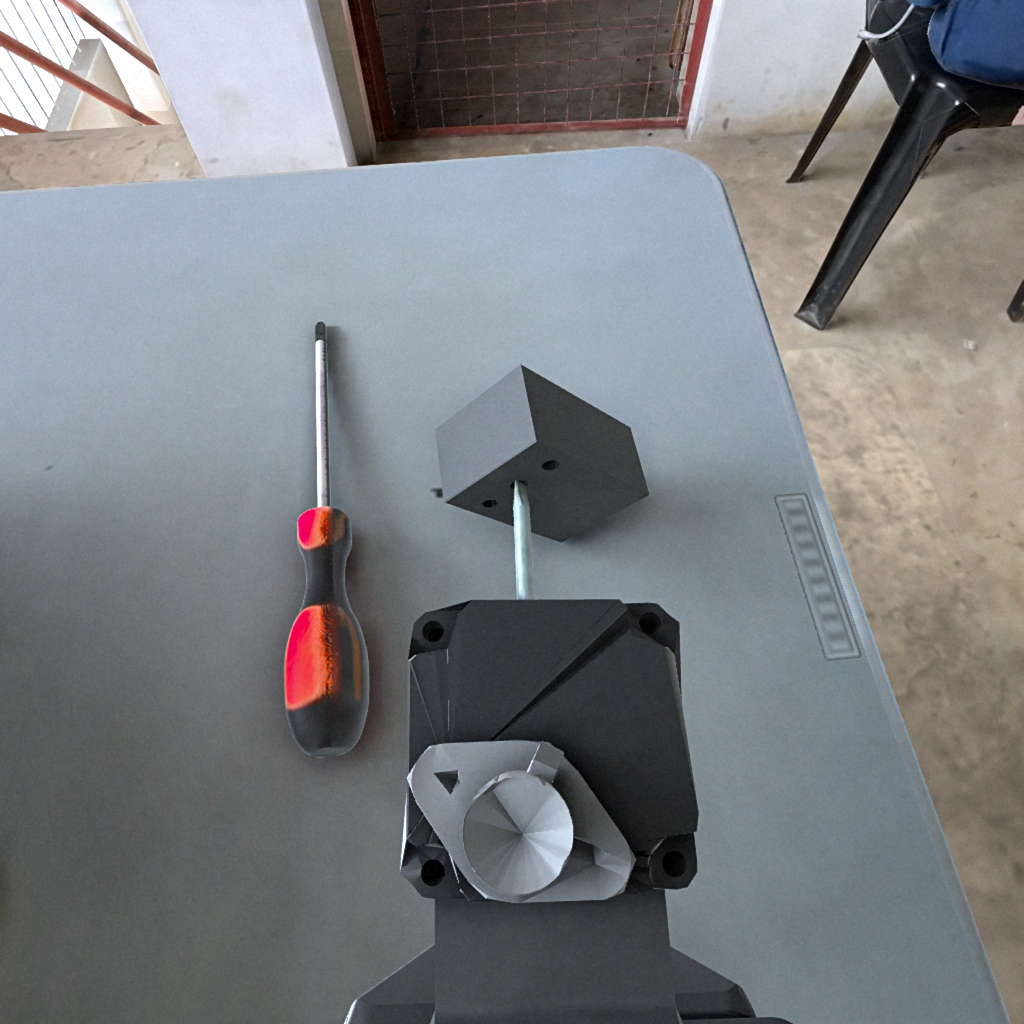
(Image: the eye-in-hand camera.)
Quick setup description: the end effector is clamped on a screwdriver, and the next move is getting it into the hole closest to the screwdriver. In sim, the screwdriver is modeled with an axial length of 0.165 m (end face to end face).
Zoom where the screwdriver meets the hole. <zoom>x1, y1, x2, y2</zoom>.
<zoom>470, 450, 570, 550</zoom>
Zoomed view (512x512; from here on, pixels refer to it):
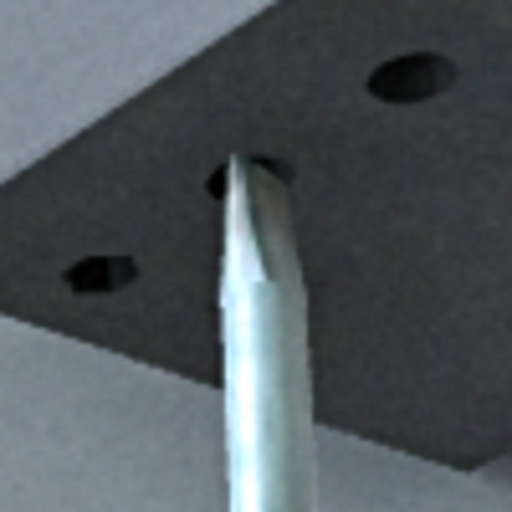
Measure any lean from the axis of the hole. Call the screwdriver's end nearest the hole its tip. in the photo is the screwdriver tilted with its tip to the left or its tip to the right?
right
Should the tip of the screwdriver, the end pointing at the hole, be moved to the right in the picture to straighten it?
No
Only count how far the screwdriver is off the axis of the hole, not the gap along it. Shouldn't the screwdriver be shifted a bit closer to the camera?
No
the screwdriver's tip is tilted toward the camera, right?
no
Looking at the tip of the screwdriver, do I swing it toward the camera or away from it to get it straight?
Toward
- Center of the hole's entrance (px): (251, 180)
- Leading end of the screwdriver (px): (258, 171)
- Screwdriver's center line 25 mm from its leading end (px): (270, 450)
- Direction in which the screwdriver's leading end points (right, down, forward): [-0.03, -0.78, 0.62]
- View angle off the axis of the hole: 60°
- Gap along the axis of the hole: 2 mm
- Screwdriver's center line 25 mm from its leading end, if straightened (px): (314, 478)
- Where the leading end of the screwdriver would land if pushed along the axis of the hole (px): (253, 145)
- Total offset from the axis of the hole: 5 mm
